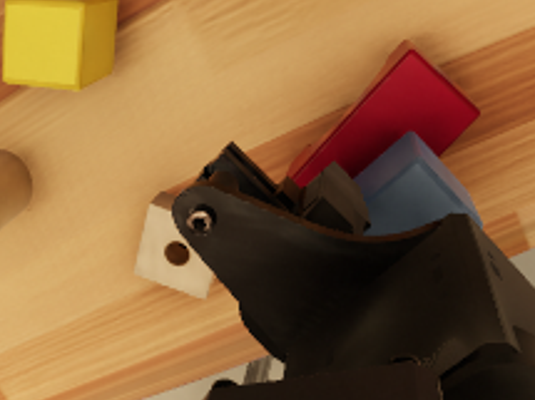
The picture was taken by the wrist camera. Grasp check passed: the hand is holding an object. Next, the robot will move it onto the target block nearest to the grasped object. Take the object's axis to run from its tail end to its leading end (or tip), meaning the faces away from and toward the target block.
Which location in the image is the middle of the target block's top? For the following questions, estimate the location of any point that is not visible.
(378, 153)
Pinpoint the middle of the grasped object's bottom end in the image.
(367, 222)
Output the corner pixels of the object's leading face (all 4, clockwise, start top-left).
(269, 252), (411, 127), (469, 191), (328, 307)
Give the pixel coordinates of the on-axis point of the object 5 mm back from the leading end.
(367, 229)
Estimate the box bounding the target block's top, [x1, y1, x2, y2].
[277, 46, 483, 251]
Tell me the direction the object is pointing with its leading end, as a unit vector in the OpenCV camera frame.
[-0.04, -0.40, 0.92]
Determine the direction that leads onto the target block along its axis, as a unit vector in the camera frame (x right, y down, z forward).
[-0.01, -0.40, 0.92]
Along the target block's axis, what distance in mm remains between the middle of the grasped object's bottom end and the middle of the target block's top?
Can't tell exactly from this far: about 0 to 15 mm. A closer look would settle it.
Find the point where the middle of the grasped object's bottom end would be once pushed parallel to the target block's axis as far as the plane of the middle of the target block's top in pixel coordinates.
(367, 219)
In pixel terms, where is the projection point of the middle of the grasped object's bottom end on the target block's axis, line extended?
(378, 156)
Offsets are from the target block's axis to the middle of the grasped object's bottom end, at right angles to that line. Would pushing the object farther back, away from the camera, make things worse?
Yes
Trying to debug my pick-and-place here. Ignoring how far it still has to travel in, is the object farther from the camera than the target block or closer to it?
Farther
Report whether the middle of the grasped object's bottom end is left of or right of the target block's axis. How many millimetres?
Left, 2.8 mm
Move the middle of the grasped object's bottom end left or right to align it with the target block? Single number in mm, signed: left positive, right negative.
-2.8
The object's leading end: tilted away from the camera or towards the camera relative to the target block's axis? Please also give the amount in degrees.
Away, 0.3°
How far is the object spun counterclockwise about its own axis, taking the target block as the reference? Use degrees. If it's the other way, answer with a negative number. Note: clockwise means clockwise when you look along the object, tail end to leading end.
-5.8
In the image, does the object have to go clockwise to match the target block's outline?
No.
